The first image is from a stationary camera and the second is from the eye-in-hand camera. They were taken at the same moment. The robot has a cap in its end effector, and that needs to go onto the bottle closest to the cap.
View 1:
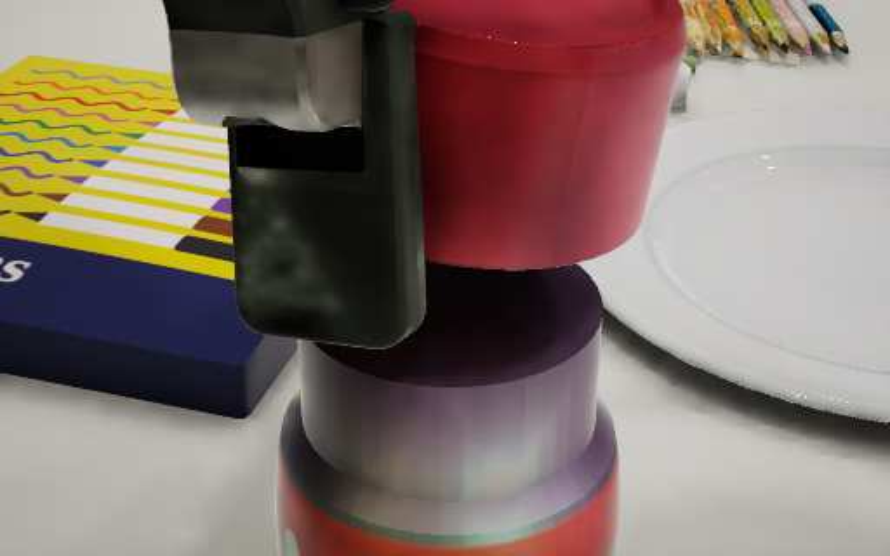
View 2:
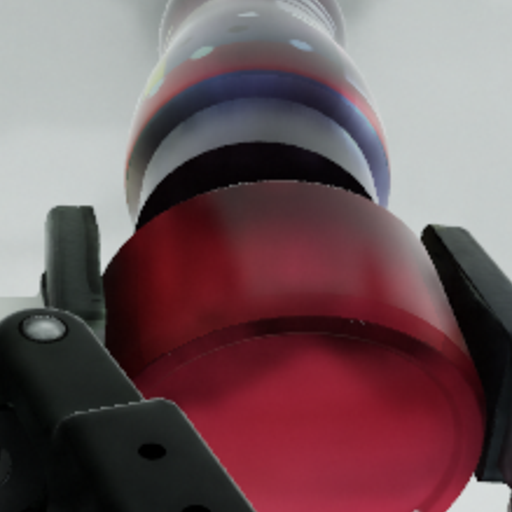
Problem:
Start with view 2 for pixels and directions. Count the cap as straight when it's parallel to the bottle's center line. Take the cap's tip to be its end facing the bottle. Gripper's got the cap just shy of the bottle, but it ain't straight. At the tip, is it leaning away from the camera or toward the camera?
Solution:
Toward
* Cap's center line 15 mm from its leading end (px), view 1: [469, 66]
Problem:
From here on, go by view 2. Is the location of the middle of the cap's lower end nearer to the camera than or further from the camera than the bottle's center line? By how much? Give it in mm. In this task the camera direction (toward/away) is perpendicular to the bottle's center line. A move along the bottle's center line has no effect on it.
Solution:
0 mm
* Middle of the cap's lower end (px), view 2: [261, 318]
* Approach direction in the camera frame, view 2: [0.13, -0.43, 0.89]
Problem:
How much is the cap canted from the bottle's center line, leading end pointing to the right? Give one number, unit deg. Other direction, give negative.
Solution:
-4
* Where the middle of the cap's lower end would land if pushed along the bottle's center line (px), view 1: [449, 297]
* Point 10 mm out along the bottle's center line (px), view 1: [451, 233]
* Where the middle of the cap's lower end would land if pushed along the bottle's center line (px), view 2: [258, 255]
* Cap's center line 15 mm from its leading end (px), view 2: [273, 391]
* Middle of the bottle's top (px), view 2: [258, 256]
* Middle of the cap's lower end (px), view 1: [451, 175]
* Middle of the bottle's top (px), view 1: [450, 298]
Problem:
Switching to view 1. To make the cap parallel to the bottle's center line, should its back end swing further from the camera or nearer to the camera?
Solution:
Nearer
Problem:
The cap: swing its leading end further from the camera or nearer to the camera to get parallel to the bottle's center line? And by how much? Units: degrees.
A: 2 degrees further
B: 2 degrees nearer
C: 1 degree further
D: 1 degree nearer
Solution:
A
